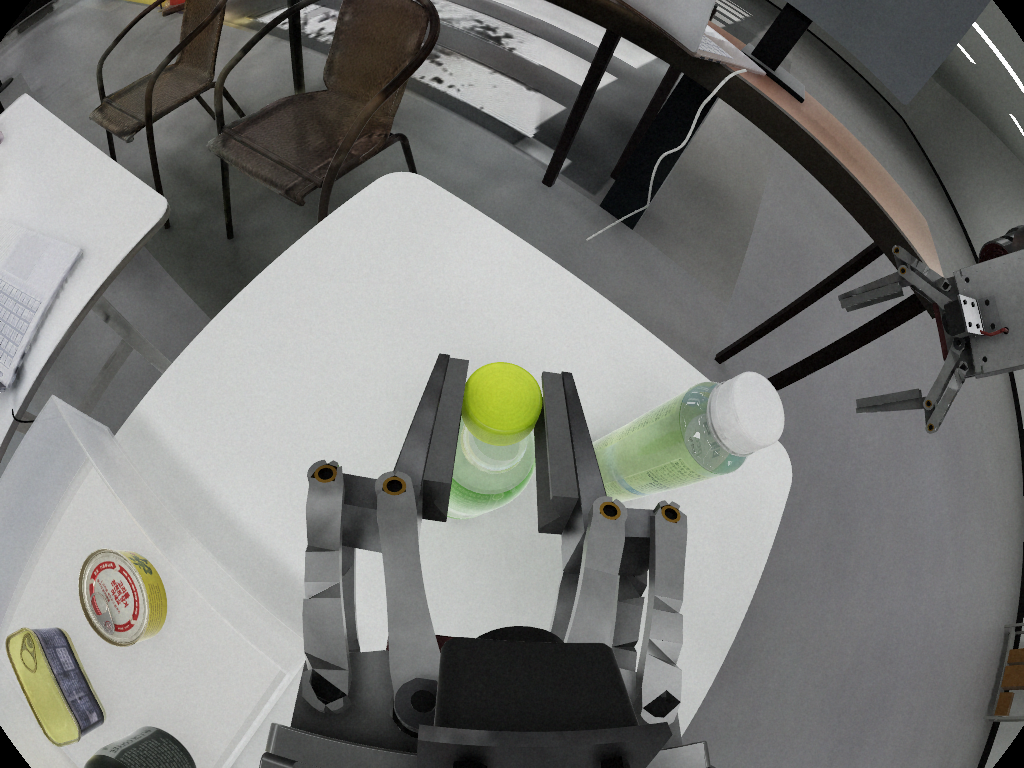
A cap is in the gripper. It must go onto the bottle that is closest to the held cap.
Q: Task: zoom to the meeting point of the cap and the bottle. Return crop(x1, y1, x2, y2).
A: crop(400, 320, 560, 480)
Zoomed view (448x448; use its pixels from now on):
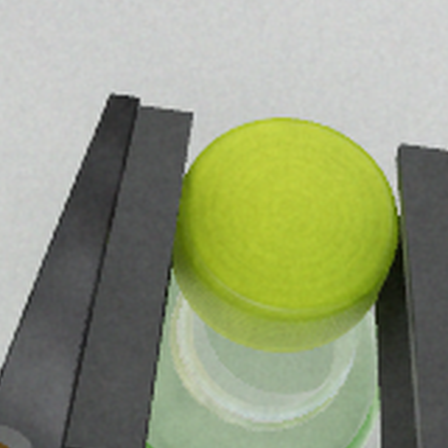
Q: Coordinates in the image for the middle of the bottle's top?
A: [283, 314]
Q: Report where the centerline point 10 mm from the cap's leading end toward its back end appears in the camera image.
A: [287, 220]
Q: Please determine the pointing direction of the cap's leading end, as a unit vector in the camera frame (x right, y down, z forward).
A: [-0.14, 0.45, 0.88]
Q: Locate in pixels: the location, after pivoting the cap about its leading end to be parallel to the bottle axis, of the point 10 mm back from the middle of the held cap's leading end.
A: [294, 228]
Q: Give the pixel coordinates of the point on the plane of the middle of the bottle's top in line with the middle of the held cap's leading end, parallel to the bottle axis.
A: [250, 290]
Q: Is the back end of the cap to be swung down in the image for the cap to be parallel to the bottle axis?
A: Yes
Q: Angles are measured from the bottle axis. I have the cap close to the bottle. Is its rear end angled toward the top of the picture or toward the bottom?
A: Top
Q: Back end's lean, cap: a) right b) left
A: b
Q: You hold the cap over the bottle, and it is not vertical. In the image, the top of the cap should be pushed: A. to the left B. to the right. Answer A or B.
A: B
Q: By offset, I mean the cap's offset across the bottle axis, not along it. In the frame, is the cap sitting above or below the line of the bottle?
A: Above
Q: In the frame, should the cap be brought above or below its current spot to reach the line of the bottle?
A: Below
